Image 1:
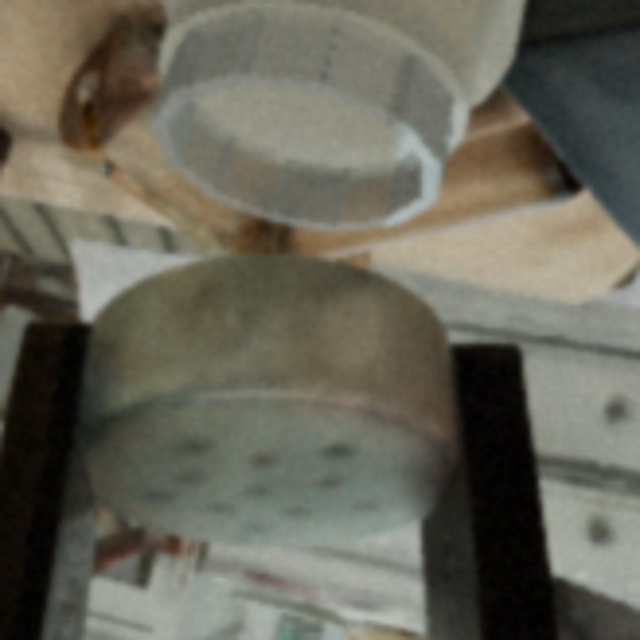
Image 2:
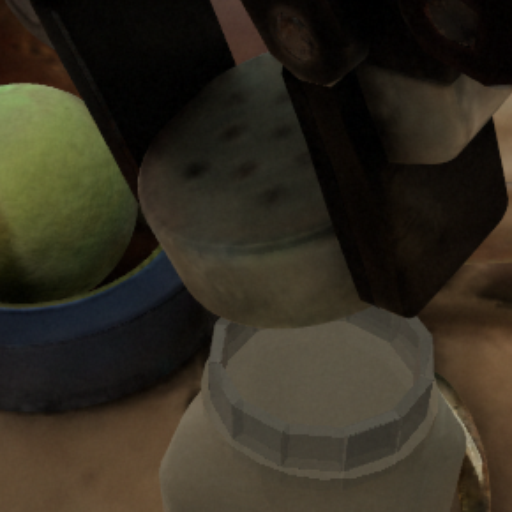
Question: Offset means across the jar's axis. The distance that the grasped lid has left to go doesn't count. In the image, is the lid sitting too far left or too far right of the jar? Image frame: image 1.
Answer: Right

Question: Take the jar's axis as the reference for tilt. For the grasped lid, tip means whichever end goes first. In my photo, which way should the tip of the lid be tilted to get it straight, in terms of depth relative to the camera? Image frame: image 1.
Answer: Toward the camera

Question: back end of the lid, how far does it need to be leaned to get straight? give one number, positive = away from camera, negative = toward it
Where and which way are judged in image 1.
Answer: +17°

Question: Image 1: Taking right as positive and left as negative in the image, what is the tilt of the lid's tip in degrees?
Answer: -11°
